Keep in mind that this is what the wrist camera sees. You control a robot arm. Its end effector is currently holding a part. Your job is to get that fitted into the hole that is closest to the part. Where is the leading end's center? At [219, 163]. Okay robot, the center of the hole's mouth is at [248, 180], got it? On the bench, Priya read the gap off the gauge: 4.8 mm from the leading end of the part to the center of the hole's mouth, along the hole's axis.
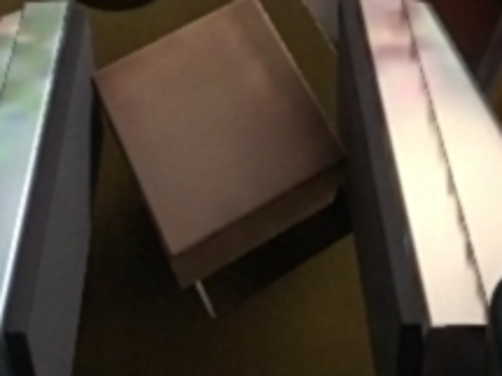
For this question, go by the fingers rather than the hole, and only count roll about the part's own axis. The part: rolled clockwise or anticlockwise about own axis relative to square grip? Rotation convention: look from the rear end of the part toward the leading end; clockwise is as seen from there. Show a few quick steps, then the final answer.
Across its leading end, its midline runs from [144, 205] to [292, 123]
Square in the fingers, that would run from [136, 166] to [303, 161]
So it's rolled about 26° anticlockwise
Final answer: anticlockwise
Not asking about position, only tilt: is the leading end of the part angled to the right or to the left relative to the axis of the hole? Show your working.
Leading end at [219, 163]
10 mm back along its center line: [217, 140]
If it were straight, that would be at [210, 140]
The difference has a component of 6.7 px to the right
At about 9.18 px/mm, that's 6.7 / 9.18 = 0.7 mm
Its rear end leans asin(0.7 / 10) = 4° that way, so its leading end points to the left
Final answer: left
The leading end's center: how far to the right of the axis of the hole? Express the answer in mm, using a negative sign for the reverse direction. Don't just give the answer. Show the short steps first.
Leading end at [219, 163], hole at [248, 180]
Gap along the axis ≈ 4.8 mm
Pushed straight in, it lands at [223, 173]
Its miss has a component of 25.0 px to the left
Scale that way ≈ 8.23 px/mm
Offset = 25.0 / 8.23 = 3.0 mm
Final answer: -3.0
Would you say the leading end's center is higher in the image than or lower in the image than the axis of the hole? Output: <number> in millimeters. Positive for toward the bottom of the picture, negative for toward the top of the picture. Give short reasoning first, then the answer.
Leading end at [219, 163], hole at [248, 180]
Gap along the axis ≈ 4.8 mm
Pushed straight in, it lands at [223, 173]
Its miss has a component of 7.8 px toward the top of the picture
Scale that way ≈ 8.79 px/mm
Offset = 7.8 / 8.79 = 0.9 mm
Final answer: -0.9
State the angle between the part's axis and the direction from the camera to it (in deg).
14
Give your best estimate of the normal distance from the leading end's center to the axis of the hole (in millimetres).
3.2
